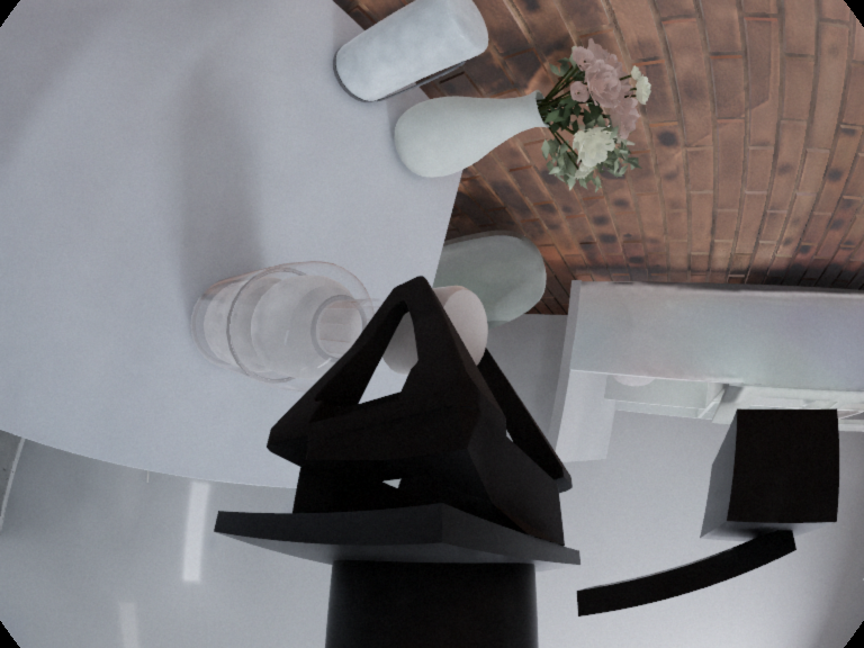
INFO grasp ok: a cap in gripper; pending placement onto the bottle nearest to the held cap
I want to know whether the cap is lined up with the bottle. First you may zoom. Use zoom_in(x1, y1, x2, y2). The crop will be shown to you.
zoom_in(270, 250, 480, 460)
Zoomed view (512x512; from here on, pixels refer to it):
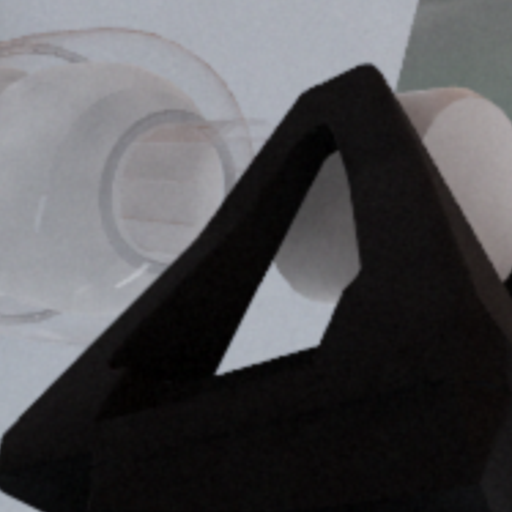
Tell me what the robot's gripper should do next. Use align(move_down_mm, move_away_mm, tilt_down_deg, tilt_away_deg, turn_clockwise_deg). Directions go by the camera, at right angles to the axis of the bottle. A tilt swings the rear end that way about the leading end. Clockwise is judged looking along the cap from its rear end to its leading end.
align(0.0, 3.7, 3, 1, 0)
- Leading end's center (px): x=340, y=203
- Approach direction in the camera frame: [-0.78, -0.03, 0.62]
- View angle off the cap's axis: 47°
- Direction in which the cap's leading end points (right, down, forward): [-0.77, 0.03, 0.64]
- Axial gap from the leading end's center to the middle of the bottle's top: 27 mm
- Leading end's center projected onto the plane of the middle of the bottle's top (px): x=238, y=196
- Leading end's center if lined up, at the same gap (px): x=354, y=204
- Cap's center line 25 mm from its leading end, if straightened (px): x=456, y=210
